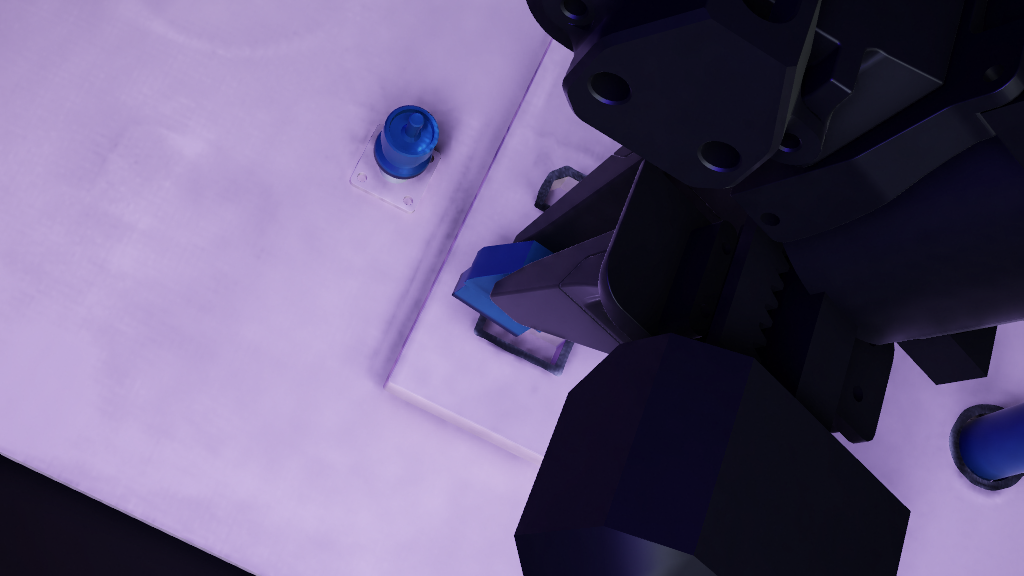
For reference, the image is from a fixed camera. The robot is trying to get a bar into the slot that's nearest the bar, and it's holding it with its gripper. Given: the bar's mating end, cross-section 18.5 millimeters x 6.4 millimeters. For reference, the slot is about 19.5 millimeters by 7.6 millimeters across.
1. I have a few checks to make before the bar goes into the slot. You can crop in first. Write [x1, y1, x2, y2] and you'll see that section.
[380, 230, 630, 480]
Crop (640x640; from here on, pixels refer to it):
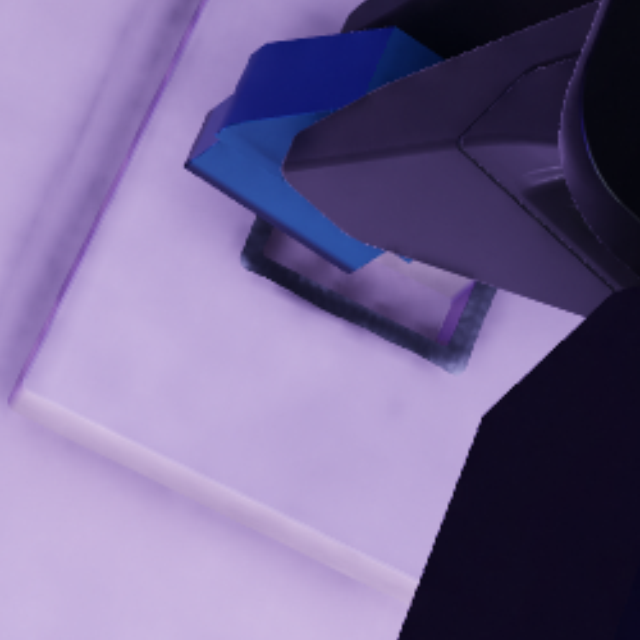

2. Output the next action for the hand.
Swing the bar's tail end 16 degrees left and 6 degrees toward the bottom of the picture, pivoting on its leading end. Shift the bar 10 mm right and 4 mm toward the bottom of the picture. Then guide it straight in.

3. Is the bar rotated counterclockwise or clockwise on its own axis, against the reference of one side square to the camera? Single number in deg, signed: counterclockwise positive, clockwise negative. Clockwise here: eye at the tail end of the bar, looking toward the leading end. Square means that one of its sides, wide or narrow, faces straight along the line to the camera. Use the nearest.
27
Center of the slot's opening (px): (370, 266)
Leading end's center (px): (279, 193)
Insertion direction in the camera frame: [-0.22, 0.26, 0.94]
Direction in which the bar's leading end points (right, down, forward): [-0.49, 0.33, 0.81]
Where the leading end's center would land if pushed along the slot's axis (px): (261, 213)
